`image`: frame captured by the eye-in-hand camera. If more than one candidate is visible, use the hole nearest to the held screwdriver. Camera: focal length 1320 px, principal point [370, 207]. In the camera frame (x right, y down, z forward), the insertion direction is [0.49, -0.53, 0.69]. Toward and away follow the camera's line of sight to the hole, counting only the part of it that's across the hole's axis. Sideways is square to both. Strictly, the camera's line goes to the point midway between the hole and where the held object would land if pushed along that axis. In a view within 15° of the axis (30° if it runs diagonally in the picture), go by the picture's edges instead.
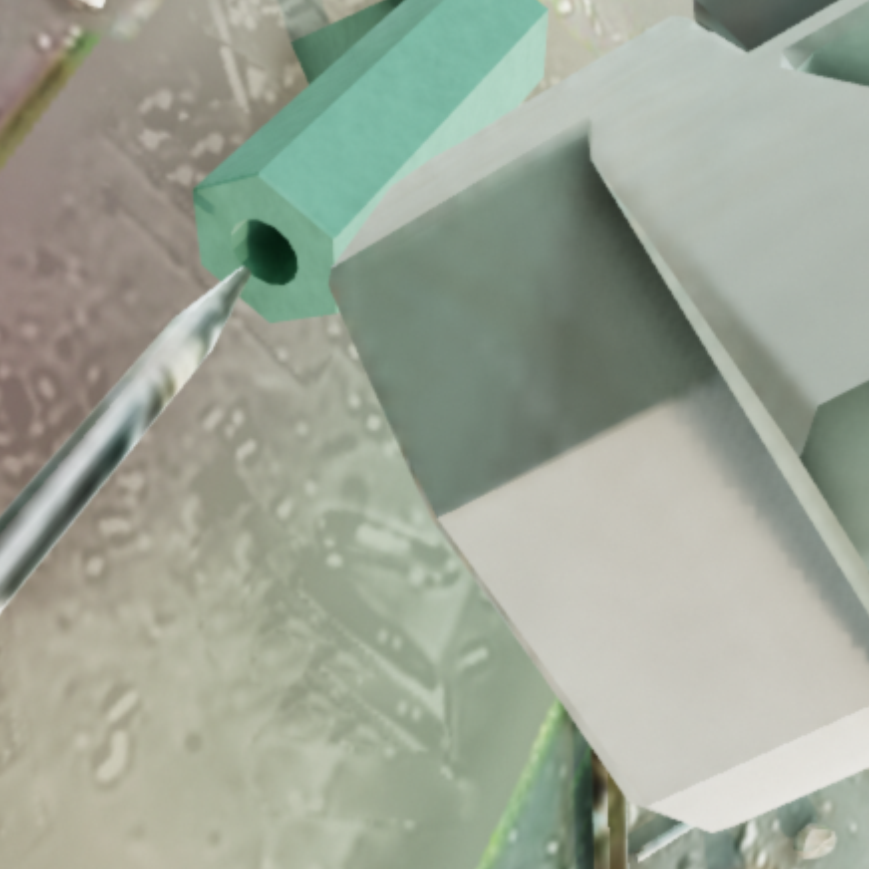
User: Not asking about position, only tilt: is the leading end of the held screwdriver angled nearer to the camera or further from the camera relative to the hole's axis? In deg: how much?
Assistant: Further, 13°

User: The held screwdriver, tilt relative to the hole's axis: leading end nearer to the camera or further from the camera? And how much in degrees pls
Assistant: Further, 13°

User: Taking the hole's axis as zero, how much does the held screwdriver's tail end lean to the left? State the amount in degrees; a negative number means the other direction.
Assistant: -3

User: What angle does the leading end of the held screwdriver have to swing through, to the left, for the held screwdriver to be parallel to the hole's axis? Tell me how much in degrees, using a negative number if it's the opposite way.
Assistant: -3
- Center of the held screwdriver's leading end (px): [244, 272]
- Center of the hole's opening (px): [264, 252]
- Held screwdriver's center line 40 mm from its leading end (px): [67, 482]
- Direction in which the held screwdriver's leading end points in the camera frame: [0.33, -0.45, 0.83]
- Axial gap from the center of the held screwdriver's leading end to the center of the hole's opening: 4 mm
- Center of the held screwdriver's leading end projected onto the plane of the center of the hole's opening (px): [263, 253]
